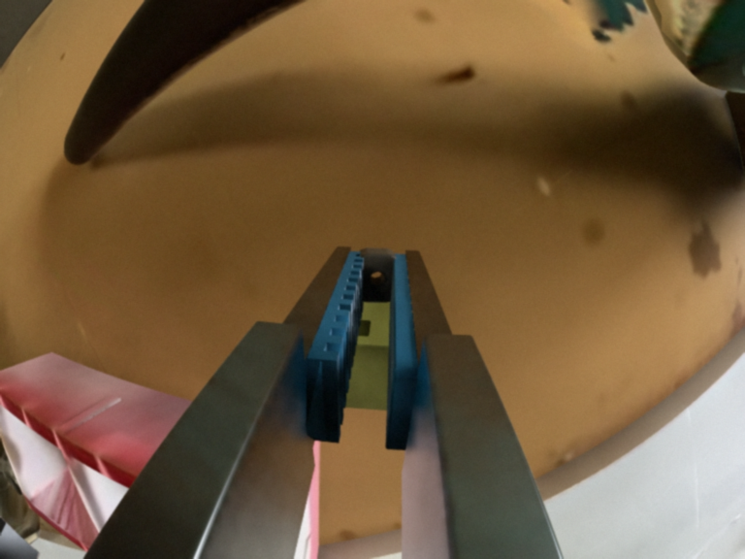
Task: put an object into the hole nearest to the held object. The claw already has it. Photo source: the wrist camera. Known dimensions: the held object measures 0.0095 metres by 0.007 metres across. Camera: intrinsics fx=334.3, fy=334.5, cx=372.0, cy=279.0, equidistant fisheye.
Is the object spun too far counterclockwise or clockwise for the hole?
Counterclockwise
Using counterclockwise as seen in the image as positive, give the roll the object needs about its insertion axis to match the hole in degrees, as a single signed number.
-8
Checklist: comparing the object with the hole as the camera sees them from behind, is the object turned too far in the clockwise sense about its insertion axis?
No
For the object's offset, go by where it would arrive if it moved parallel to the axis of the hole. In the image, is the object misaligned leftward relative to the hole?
No
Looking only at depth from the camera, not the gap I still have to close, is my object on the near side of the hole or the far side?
It's on the near side.
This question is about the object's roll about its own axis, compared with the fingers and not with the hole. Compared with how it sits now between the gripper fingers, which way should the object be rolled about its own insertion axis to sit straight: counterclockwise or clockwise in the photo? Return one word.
clockwise
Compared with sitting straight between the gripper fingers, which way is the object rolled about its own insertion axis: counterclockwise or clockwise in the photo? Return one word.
counterclockwise
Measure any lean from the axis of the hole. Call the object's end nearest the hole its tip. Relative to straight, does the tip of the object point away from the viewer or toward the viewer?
toward
